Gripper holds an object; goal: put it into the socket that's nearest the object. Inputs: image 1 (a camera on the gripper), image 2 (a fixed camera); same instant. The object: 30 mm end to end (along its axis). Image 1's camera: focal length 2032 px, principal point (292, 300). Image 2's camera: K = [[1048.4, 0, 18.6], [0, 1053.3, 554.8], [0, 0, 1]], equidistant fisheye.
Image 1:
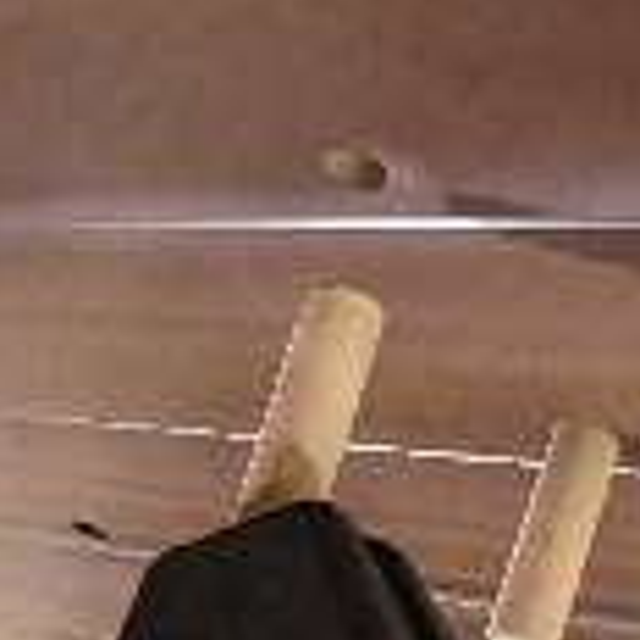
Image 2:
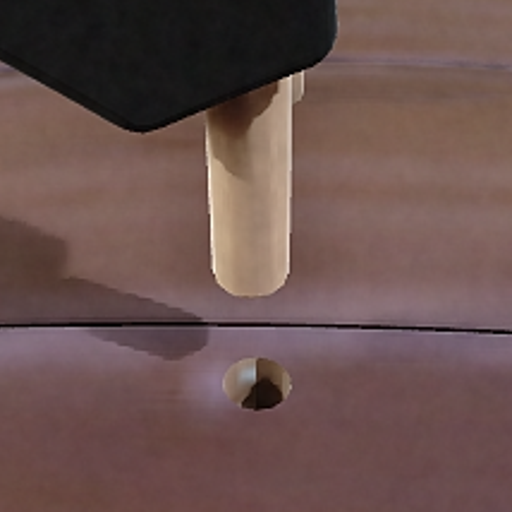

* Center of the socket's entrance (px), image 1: (358, 171)
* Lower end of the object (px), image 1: (348, 299)
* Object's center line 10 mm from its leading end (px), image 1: (304, 433)
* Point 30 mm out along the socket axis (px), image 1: (206, 567)
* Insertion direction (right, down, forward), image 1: [0.34, -0.87, 0.37]
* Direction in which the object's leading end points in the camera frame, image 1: [0.31, -0.90, 0.32]
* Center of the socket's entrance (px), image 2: (257, 383)
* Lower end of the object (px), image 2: (250, 278)
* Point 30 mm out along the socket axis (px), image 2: (251, 55)
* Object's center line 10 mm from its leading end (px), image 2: (249, 167)
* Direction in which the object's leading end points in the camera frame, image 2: [0.16, 0.57, 0.80]
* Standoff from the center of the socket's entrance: 8 mm
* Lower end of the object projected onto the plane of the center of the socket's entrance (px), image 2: (251, 353)
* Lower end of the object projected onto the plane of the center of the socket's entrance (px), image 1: (387, 195)
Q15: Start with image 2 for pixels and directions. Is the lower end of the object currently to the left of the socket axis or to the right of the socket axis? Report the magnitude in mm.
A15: 0 mm
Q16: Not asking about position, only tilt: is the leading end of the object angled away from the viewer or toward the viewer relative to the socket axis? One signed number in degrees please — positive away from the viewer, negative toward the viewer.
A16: -4
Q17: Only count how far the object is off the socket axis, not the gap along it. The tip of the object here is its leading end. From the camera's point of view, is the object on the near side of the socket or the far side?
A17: The far side.
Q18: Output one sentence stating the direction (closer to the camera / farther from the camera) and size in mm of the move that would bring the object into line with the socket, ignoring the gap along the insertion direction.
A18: Move it 3 mm closer to the camera.
